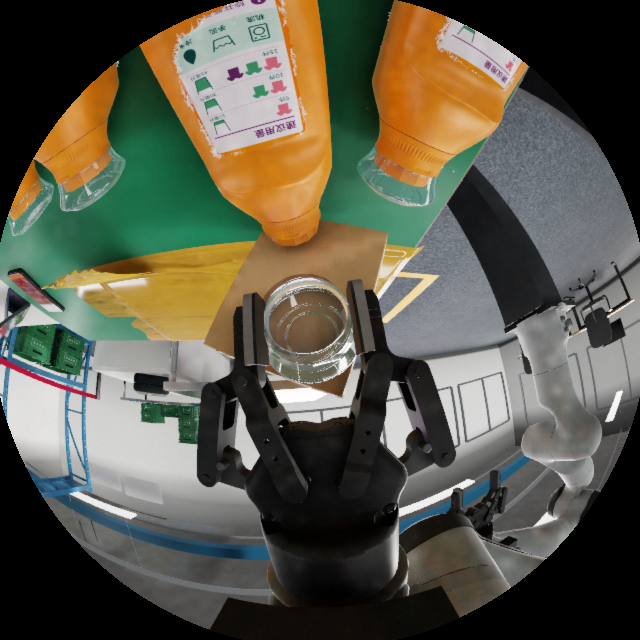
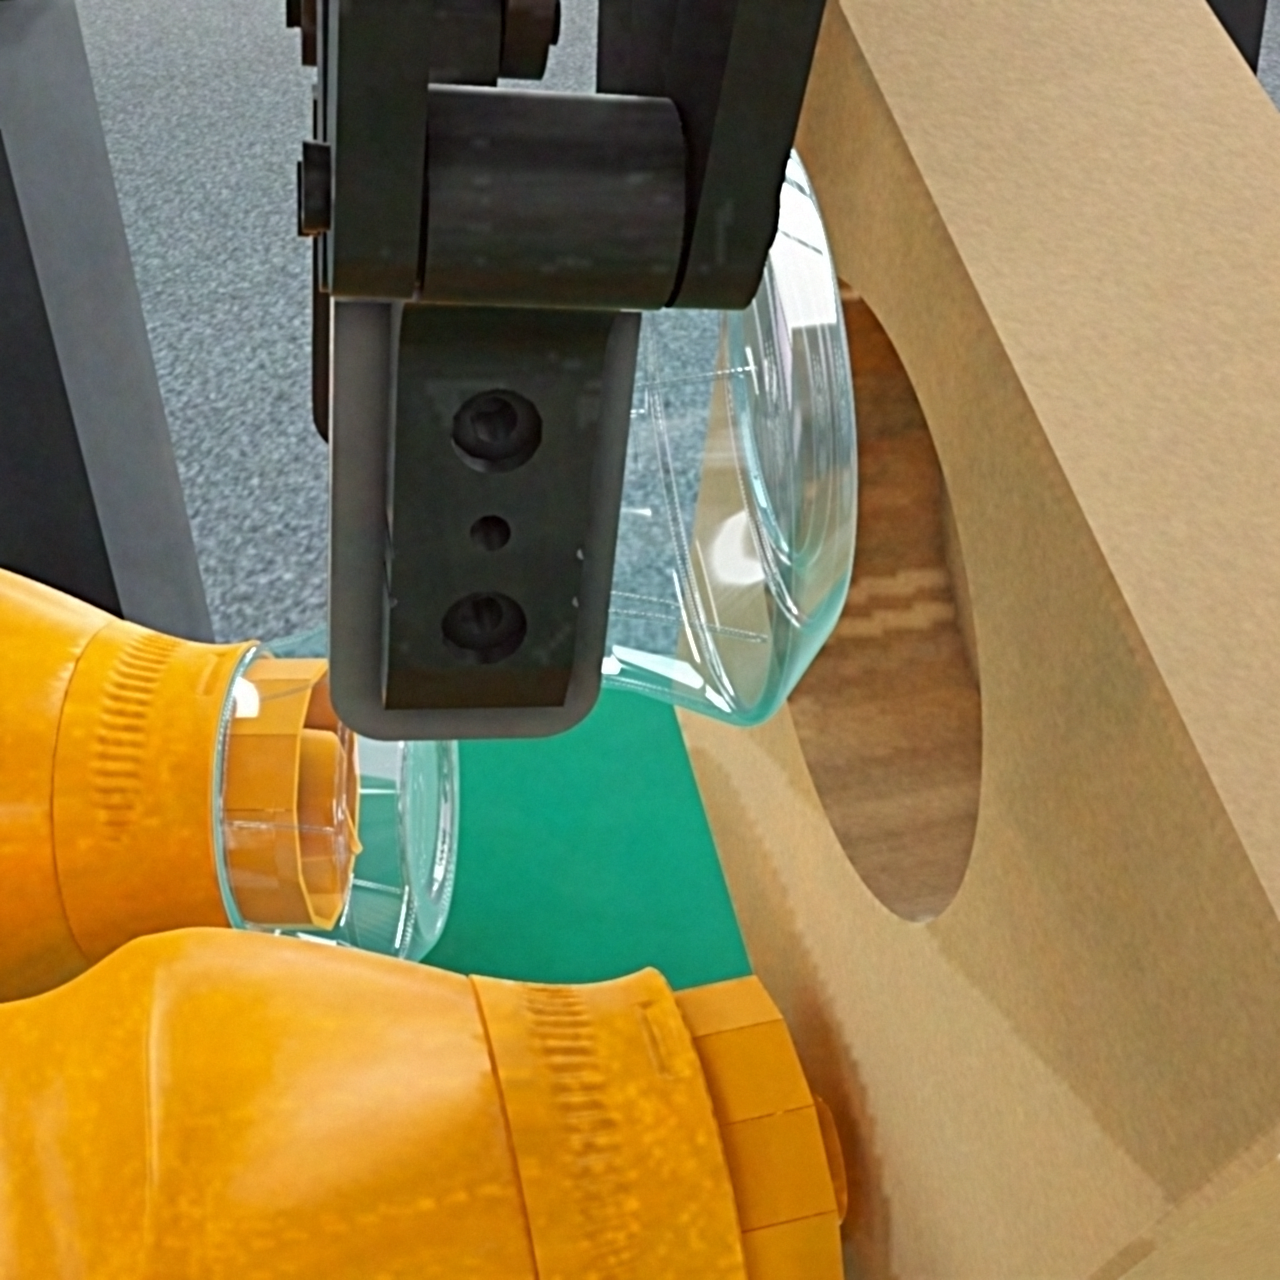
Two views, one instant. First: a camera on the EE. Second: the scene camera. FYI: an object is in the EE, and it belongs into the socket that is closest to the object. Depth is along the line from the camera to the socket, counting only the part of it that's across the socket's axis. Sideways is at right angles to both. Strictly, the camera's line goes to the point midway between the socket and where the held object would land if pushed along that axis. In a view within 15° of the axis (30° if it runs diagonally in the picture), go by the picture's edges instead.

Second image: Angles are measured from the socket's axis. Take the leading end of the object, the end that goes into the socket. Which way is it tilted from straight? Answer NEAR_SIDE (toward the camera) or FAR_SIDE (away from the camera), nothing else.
NEAR_SIDE
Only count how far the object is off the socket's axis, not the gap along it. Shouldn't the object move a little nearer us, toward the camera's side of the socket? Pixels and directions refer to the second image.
No
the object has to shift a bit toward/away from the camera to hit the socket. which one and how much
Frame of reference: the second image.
away, 4.0 mm
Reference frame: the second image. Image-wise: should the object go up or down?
Down
